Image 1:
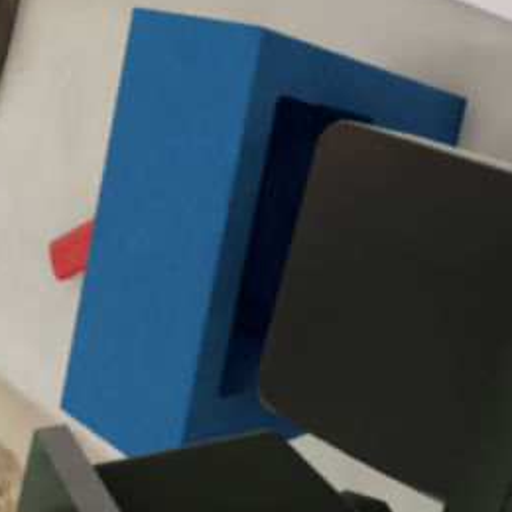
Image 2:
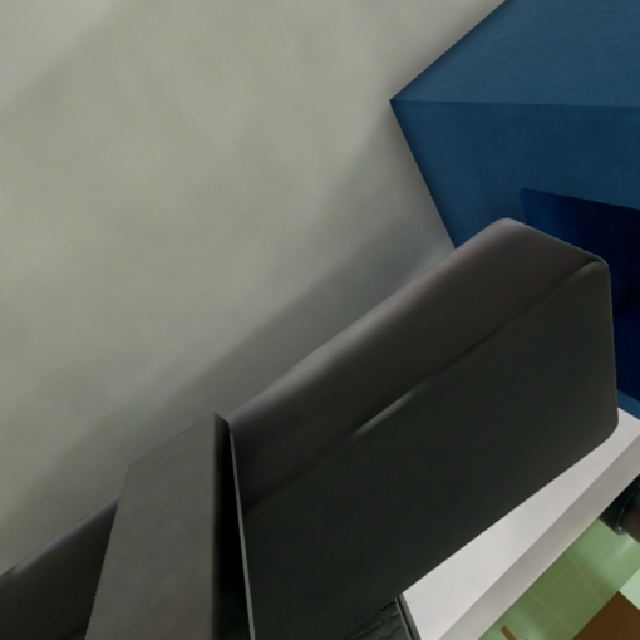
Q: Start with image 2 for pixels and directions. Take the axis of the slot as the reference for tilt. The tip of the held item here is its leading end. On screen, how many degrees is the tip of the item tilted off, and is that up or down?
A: 8°, down
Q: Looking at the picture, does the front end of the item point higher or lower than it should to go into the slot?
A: lower
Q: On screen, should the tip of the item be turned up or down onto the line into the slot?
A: up
